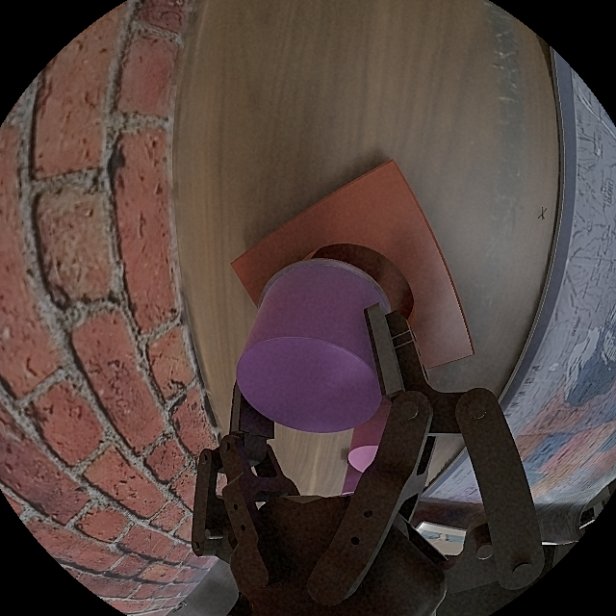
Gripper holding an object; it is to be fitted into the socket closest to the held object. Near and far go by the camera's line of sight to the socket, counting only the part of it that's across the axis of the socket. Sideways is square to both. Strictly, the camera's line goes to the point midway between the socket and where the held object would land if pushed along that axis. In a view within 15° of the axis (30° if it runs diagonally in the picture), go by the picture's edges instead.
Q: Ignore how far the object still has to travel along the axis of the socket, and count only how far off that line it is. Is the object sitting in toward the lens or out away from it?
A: out
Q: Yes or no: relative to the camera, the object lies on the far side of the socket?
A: Yes
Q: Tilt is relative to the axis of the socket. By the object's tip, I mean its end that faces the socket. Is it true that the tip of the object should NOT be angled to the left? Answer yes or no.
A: yes
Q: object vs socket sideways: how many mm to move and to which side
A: 7.7 mm, right
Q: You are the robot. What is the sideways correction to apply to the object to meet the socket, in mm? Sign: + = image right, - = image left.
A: +7.7 mm
